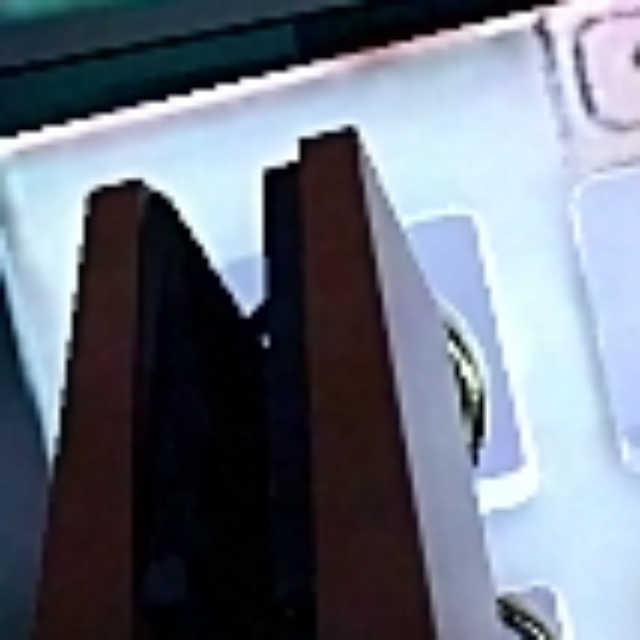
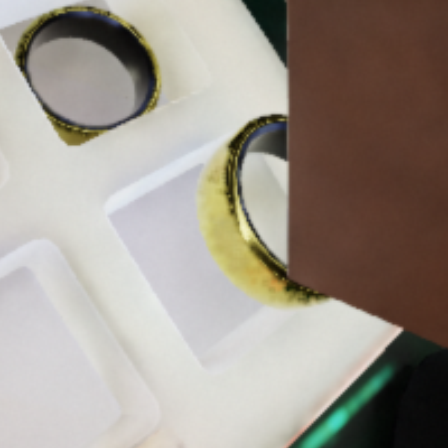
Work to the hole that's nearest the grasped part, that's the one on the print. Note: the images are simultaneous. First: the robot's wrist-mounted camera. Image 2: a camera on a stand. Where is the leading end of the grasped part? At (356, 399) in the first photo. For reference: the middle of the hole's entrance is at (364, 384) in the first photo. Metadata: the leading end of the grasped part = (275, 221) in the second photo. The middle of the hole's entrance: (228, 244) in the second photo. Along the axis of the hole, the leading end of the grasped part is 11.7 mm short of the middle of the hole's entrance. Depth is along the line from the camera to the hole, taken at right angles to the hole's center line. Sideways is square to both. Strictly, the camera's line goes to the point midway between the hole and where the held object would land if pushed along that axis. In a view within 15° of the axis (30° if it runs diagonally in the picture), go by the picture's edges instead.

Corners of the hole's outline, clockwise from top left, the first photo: (187, 272), (478, 204), (540, 495), (254, 556)
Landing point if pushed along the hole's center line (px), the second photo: (228, 244)
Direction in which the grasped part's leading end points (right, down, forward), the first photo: [0.18, -0.25, 0.95]
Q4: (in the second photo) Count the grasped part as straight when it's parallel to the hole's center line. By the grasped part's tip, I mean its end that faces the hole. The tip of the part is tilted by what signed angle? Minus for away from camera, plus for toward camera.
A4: +5°
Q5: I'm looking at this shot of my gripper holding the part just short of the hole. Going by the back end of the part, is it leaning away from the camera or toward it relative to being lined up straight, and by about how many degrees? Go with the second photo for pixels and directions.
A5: Away from the camera, 5°
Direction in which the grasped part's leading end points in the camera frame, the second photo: [-0.53, 0.31, 0.79]
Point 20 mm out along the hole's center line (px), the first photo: (352, 410)
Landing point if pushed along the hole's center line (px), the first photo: (363, 384)
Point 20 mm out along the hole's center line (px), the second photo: (315, 202)
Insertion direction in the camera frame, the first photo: [0.10, -0.17, 0.98]
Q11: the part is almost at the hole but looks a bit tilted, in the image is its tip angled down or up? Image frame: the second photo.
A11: its tip is angled down.
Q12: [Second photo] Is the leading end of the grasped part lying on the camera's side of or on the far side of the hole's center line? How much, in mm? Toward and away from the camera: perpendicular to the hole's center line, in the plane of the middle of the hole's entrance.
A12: Far side, 0.1 mm
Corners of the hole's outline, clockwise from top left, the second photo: (100, 204), (243, 127), (333, 277), (210, 379)
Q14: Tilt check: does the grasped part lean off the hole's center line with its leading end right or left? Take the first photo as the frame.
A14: Right
